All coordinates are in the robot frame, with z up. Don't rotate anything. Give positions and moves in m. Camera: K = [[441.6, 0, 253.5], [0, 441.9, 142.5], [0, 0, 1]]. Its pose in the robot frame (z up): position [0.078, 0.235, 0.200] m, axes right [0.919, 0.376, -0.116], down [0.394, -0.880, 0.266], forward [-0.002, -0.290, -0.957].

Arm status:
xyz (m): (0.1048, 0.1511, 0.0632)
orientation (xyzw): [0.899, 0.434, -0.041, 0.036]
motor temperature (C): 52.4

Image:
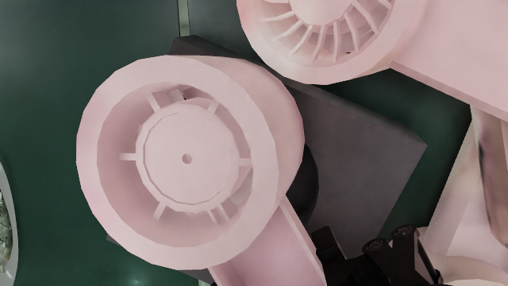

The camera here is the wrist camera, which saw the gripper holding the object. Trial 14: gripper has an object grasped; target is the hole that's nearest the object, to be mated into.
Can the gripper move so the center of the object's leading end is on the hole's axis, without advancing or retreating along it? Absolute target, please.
(0.1170, 0.1325, 0.0632)
